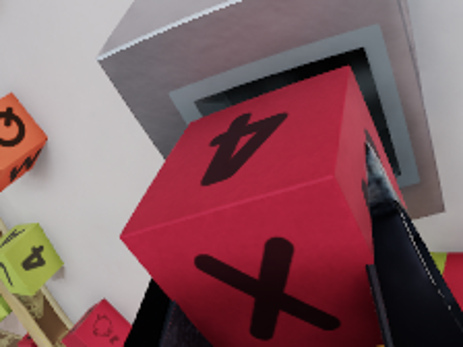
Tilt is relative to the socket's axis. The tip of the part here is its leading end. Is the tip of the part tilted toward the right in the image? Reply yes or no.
yes
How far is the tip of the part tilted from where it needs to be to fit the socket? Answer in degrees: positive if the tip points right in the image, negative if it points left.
+9°
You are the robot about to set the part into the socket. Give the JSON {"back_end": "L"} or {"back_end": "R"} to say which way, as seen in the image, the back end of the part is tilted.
{"back_end": "L"}
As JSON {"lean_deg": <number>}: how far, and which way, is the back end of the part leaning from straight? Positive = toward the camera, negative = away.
{"lean_deg": 8}
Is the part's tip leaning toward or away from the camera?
It's leaning away from the camera.
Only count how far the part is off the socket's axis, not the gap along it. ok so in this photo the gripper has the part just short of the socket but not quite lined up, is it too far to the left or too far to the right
too far to the left
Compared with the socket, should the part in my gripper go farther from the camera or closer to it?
It should go closer to the camera.
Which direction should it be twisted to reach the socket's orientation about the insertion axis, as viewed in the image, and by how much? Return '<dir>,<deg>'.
clockwise,5
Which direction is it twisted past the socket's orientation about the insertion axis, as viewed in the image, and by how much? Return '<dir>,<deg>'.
counterclockwise,5
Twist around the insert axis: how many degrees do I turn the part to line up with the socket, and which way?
5°, clockwise
